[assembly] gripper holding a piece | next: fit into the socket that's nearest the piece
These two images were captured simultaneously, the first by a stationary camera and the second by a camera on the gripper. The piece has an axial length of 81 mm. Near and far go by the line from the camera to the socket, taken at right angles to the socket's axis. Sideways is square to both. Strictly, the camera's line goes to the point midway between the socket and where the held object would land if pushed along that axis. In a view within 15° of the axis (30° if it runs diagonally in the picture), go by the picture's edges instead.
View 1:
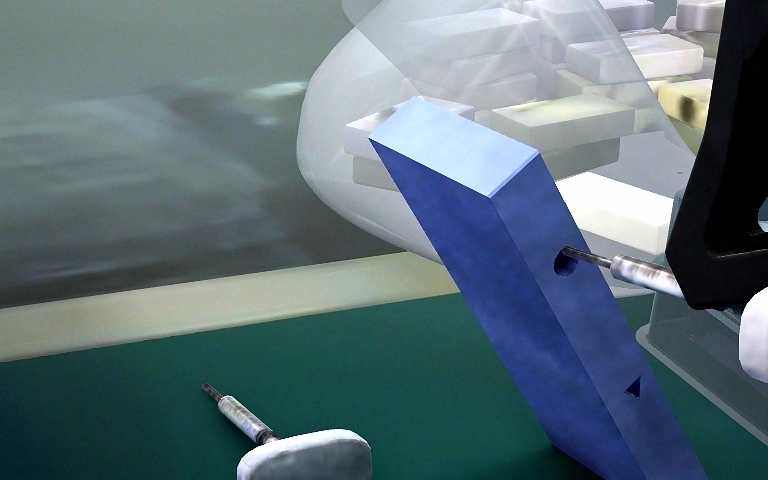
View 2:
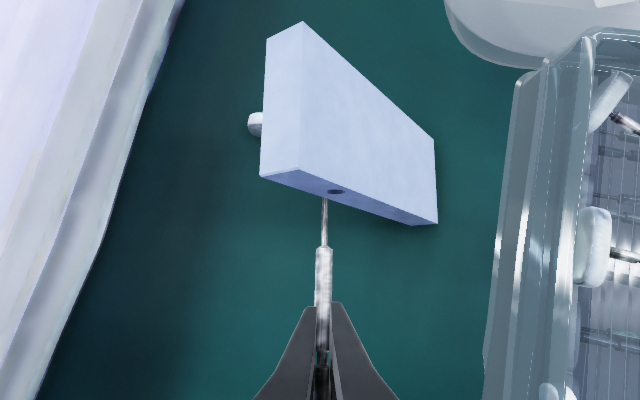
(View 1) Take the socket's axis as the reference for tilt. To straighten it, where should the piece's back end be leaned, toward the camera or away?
It should be leaned away from the camera.

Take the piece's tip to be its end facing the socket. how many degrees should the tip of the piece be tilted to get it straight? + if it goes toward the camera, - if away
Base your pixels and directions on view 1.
+4°

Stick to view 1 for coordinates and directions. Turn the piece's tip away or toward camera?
toward

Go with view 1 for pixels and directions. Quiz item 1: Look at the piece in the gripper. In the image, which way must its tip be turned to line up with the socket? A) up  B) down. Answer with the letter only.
A

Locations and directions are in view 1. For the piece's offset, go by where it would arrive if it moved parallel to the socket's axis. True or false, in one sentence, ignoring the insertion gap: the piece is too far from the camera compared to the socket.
False, it is not too far from the camera.

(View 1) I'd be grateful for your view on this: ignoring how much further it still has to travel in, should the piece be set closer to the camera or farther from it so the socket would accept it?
farther

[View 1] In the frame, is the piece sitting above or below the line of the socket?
Above

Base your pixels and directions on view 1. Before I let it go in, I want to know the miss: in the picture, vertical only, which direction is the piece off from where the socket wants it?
Up

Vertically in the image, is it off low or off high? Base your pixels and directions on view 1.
High
